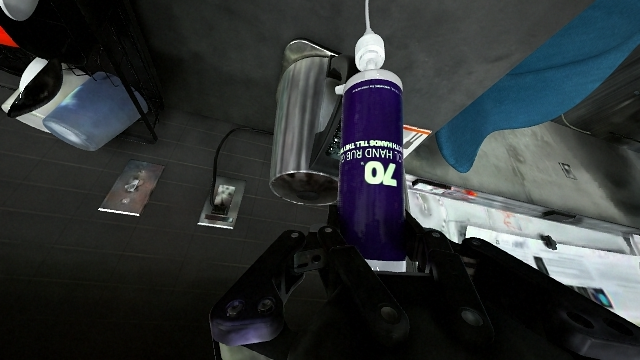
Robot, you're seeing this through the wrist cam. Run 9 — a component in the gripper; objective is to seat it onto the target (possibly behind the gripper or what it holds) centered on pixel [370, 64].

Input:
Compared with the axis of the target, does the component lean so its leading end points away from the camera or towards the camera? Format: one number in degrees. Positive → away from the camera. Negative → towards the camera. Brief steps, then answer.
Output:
If it were straight, the component would be seen about 38° from end-on
It's seen about 53° from end-on
Its rear end leans 53 - 38 = 15° away from the camera, so its leading end points towards the camera
So: -15
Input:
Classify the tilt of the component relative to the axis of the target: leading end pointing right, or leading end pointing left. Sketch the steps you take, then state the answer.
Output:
Leading end at (371, 87)
50 mm back along its center line: (370, 143)
If it were straight, that would be at (374, 133)
The difference has a component of 4.7 px left
At about 1.39 px/mm, that's 4.7 / 1.39 = 3.4 mm
Its rear end leans asin(3.4 / 50) = 4° that way, so its leading end points right
So: Right
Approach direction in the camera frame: [0.07, -0.88, 0.47]
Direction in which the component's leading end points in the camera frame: [0.07, -0.97, 0.24]
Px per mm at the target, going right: 1.1
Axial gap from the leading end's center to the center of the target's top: 34.1 mm
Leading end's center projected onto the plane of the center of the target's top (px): (370, 62)
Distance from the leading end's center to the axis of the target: 1.6 mm
